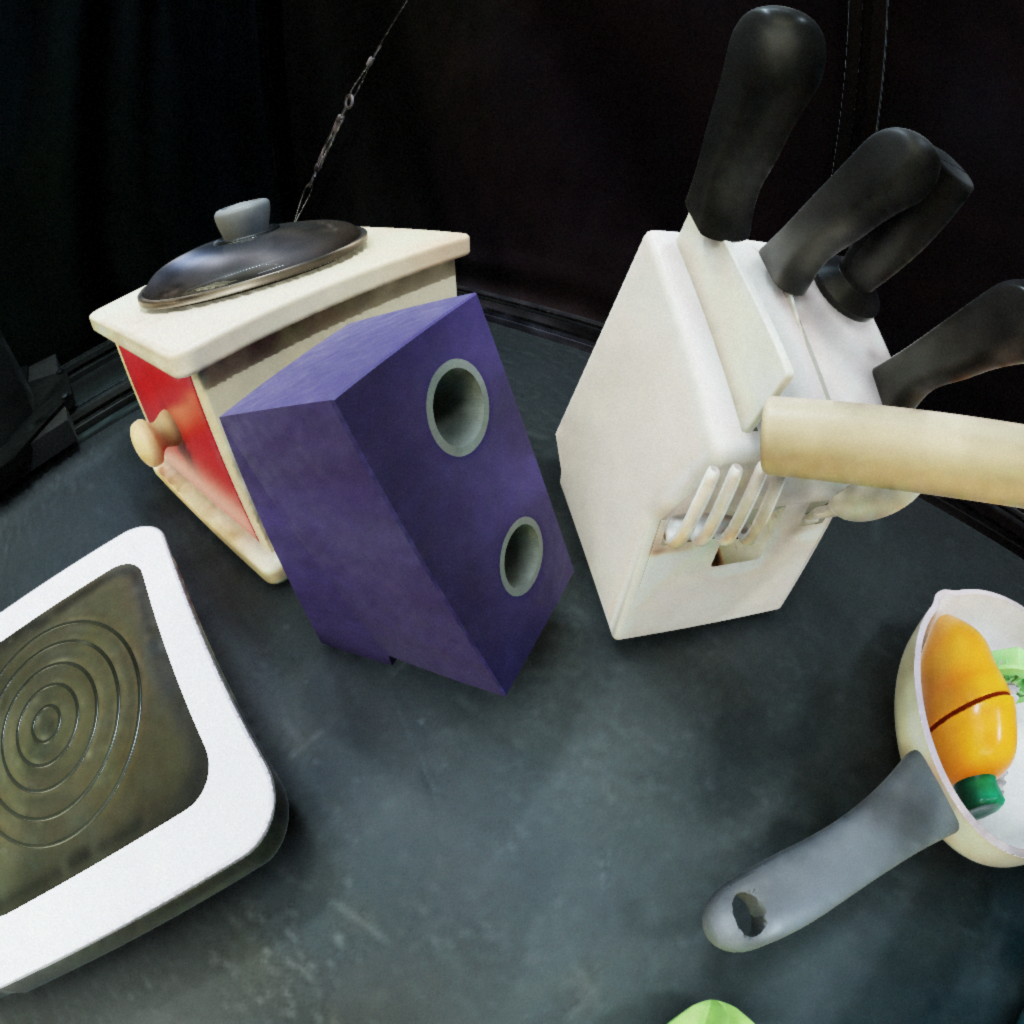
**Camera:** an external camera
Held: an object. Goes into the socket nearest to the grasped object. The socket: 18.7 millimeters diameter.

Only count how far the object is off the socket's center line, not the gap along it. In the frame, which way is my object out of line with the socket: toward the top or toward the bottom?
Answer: bottom

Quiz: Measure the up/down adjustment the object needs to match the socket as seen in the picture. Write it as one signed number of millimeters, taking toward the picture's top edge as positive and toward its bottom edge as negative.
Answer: +5.7 mm

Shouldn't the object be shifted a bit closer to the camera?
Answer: Yes

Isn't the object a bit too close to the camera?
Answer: No

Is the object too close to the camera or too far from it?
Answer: Too far

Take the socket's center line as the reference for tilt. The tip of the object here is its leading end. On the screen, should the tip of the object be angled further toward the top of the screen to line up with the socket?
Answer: No

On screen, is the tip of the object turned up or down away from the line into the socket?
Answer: up
